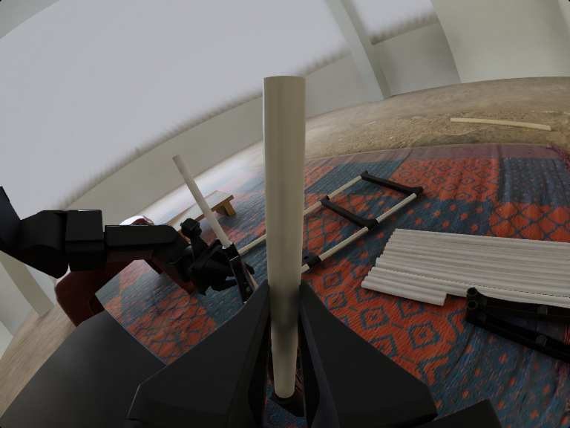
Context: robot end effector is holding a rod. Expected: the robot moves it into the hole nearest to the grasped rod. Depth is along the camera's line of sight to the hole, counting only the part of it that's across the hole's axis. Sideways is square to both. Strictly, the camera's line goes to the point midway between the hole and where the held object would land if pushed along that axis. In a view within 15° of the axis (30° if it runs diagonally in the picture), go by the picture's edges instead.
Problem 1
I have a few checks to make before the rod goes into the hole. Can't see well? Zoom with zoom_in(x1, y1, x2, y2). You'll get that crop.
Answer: zoom_in(230, 320, 330, 420)
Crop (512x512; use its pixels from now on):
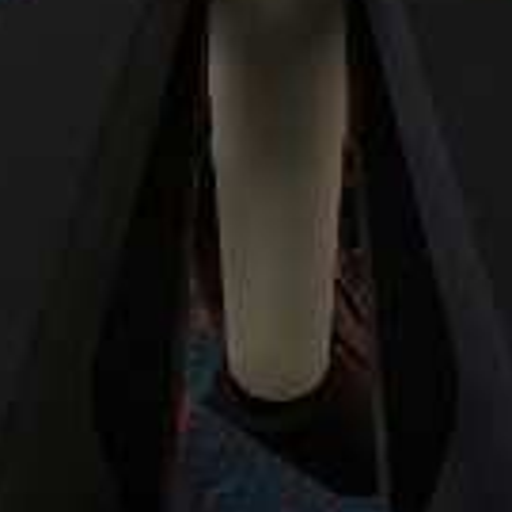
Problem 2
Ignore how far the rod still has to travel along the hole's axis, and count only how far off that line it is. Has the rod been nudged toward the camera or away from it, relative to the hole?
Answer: Toward it
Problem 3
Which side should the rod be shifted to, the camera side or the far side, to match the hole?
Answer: The far side, 2.8 mm.
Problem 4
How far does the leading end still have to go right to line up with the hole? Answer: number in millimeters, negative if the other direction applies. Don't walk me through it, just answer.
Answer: -2.0
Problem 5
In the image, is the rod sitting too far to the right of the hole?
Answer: Yes
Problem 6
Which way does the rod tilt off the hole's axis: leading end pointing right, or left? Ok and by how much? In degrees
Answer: 18° left
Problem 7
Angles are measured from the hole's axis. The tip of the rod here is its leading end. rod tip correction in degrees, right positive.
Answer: 18
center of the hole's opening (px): x=275, y=374
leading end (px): x=278, y=358
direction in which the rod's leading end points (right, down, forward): [0.00, 0.92, 0.40]
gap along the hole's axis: 6.4 mm
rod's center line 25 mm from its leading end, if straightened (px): x=195, y=284
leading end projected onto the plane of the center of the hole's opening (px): x=297, y=374
